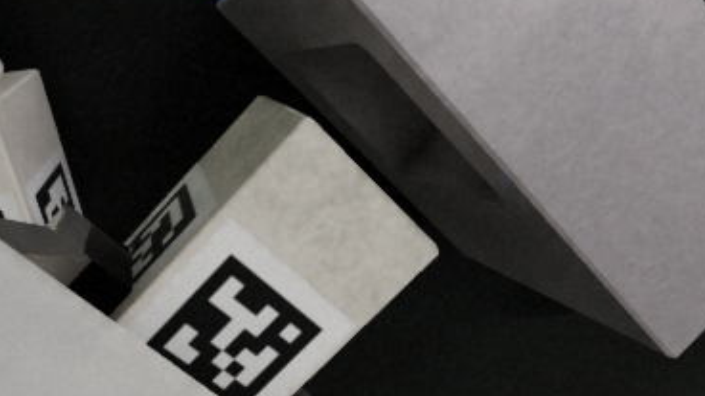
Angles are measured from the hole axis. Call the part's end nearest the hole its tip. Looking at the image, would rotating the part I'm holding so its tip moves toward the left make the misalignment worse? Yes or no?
No
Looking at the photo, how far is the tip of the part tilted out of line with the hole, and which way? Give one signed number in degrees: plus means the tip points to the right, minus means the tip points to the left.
3°
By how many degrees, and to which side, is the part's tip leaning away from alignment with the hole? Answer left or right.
3 degrees, right
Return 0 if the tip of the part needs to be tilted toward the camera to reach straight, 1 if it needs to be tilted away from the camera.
1
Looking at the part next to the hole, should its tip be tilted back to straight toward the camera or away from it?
Its tip should be tilted back away from the camera.
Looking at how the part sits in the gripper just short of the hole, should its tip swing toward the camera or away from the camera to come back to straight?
Its tip should swing 4° away from the camera.
